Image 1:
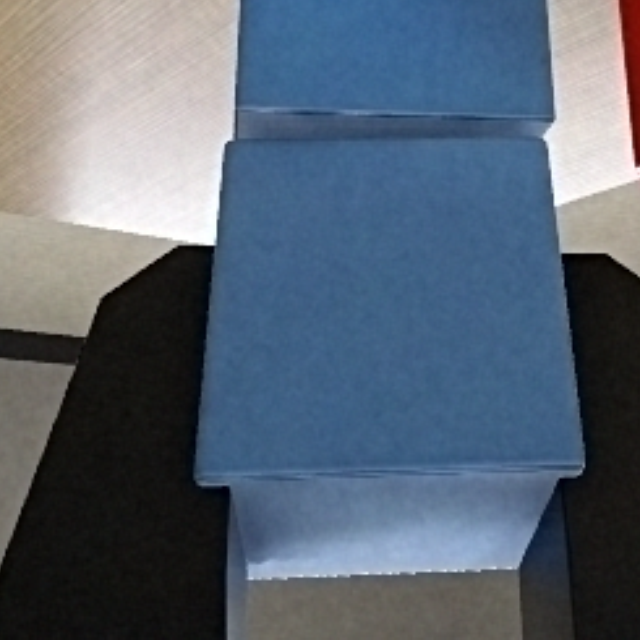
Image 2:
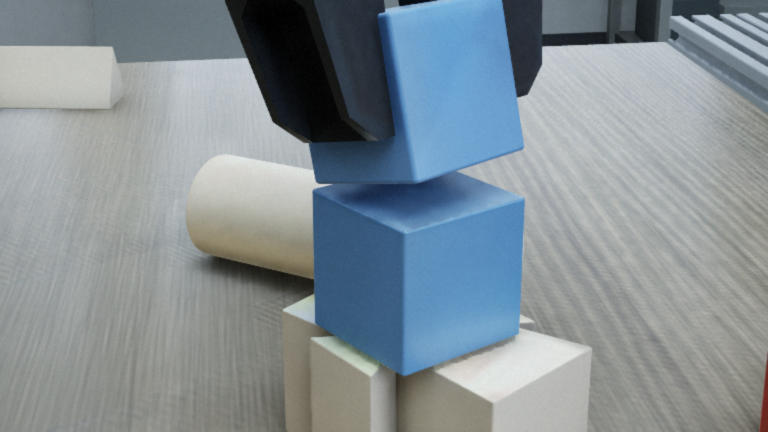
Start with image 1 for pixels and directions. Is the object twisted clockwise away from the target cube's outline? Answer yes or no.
No
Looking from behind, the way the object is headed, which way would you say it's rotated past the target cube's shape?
Counterclockwise.
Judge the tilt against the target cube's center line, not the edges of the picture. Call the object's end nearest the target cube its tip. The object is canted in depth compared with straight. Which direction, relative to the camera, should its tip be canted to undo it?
Toward the camera
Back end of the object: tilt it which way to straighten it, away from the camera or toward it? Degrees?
Away from the camera, 14°
